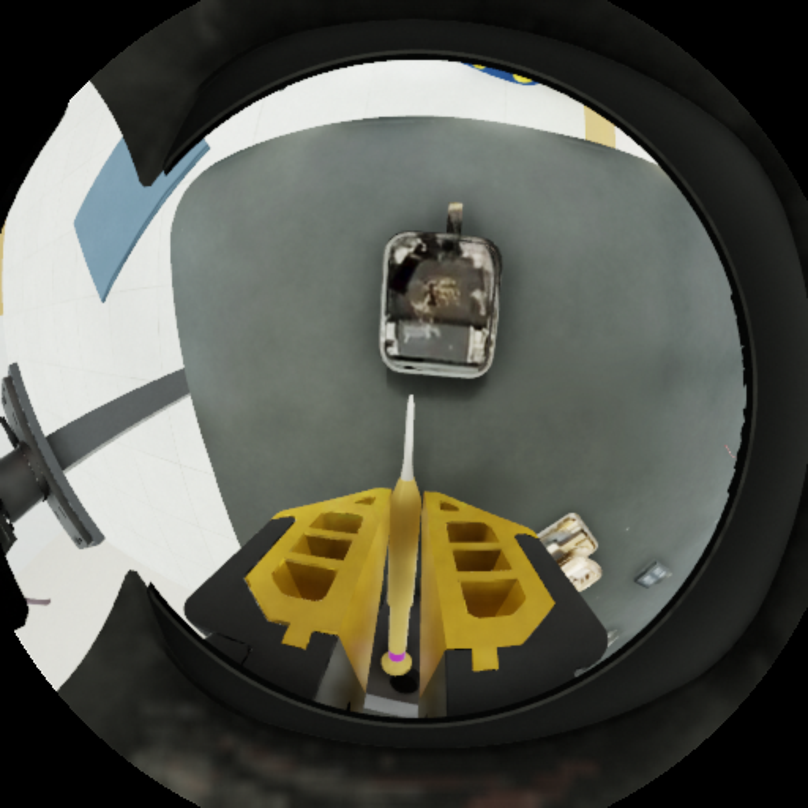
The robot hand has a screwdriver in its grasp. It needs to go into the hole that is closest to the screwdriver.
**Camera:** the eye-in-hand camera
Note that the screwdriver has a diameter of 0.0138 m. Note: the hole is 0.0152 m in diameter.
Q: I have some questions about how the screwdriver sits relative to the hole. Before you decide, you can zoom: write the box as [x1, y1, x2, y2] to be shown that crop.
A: [310, 600, 470, 760]
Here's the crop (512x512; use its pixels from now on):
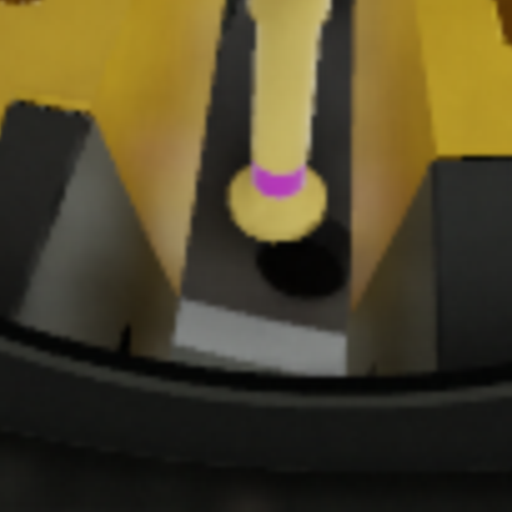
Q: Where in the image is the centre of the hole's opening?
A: (307, 254)
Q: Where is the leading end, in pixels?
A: (276, 207)
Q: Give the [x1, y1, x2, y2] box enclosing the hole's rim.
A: [255, 212, 358, 298]
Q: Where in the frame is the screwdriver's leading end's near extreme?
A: (262, 242)
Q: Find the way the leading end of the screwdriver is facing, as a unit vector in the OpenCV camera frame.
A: [-0.04, 0.98, 0.19]
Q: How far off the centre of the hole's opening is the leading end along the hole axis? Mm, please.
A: Can't tell exactly from this far: probably 0 to 11 mm. A closer look would settle it.
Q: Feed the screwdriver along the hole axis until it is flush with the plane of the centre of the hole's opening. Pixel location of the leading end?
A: (274, 215)
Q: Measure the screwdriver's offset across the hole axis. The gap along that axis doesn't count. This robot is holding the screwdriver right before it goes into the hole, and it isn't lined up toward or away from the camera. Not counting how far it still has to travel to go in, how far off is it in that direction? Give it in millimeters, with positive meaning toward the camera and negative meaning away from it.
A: -5 mm
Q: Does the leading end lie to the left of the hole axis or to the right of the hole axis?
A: Left
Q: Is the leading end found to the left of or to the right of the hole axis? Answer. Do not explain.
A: Left
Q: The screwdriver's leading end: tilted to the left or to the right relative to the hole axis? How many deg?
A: Right, 7 degrees
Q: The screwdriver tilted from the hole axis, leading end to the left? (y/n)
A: No
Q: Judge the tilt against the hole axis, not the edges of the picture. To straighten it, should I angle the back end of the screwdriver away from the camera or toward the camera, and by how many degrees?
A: Toward the camera, 9 degrees
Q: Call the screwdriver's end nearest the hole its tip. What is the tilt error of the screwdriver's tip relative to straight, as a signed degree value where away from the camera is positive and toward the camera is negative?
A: -9°
